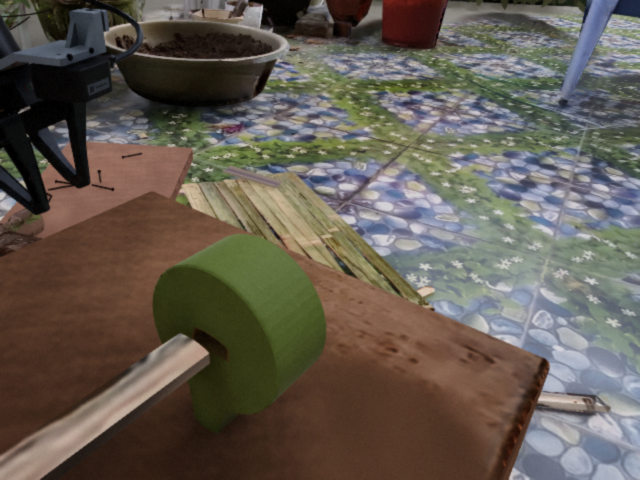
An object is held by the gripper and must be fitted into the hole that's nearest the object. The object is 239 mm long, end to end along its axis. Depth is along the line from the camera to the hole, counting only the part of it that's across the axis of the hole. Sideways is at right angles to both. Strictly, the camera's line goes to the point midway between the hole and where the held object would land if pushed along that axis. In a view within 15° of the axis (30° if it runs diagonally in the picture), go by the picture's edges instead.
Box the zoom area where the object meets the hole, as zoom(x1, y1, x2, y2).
zoom(100, 260, 270, 430)
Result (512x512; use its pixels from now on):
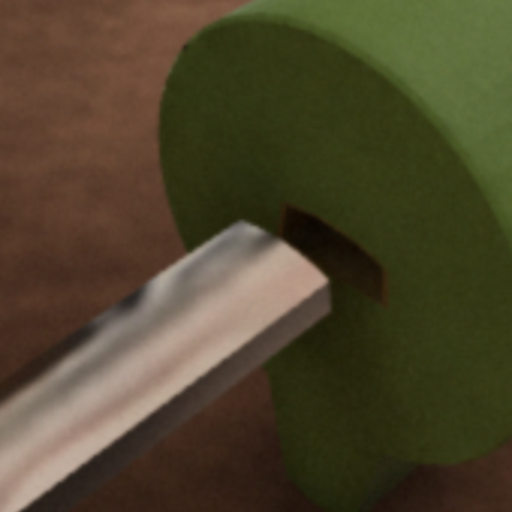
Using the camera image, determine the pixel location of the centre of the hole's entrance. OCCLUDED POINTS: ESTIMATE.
[333, 249]
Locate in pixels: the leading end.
[283, 260]
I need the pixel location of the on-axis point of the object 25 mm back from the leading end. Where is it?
[80, 405]
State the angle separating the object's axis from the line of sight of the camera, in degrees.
59 degrees
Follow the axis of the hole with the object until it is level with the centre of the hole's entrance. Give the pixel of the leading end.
[300, 248]
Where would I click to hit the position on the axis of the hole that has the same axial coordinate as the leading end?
[316, 261]
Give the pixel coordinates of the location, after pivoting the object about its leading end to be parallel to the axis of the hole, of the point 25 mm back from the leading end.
[81, 404]
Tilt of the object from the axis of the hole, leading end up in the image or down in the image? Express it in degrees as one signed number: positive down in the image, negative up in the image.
0
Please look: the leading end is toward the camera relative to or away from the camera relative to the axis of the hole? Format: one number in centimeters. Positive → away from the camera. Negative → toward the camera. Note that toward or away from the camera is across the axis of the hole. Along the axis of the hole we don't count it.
+0.47
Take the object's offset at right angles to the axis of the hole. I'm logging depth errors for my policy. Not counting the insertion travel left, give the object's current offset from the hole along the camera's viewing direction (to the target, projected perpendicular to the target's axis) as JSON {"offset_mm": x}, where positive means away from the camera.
{"offset_mm": 4.7}
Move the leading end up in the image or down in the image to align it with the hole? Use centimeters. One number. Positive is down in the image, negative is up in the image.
+0.20
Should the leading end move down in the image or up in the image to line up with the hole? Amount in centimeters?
Down, 0.20 cm
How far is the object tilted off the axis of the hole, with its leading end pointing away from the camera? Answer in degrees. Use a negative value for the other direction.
-1
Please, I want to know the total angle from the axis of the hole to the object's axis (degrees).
1 degree
